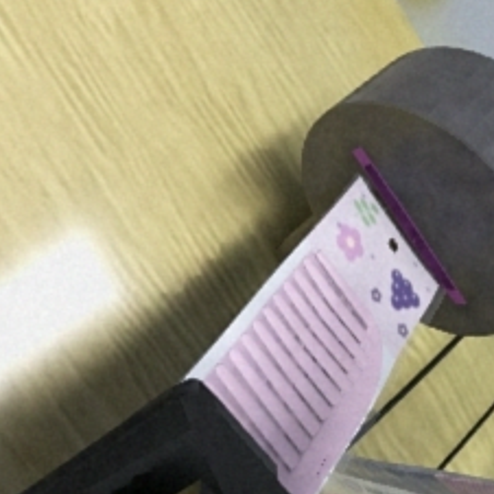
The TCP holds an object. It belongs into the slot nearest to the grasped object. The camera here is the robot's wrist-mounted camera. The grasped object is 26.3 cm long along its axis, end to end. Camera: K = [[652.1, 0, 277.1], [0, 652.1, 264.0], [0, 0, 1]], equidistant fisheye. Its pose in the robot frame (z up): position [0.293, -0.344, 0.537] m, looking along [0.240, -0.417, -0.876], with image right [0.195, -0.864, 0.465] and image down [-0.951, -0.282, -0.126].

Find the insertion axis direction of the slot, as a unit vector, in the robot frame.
[0.81, -0.58, 0.00]
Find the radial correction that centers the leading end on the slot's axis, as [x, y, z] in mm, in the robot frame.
[-0.9, -1.3, 0.3]
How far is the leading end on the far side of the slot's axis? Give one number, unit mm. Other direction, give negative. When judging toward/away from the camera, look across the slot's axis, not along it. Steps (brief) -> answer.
Leading end at (403, 231), slot at (410, 229)
Gap along the axis ≈ 3.5 mm
Pushed straight in, it lands at (407, 226)
Its miss has a component of 0.4 px toward the camera
Scale that way ≈ 1.41 px/mm
Offset = 0.4 / 1.41 = 0.3 mm
=> -0.3
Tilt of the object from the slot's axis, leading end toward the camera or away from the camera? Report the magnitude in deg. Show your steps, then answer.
If it were straight, the object would be seen about 54° from end-on
It's seen about 37° from end-on
Its rear end leans 54 - 37 = 17° toward the camera, so its leading end points away from the camera
=> away, 17°
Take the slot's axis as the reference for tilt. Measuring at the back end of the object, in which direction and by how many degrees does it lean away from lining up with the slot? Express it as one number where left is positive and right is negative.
-7°
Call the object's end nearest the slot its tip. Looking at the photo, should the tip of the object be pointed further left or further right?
It should be pointed further right.
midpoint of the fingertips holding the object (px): (233, 480)
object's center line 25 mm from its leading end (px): (382, 264)
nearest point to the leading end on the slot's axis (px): (405, 234)
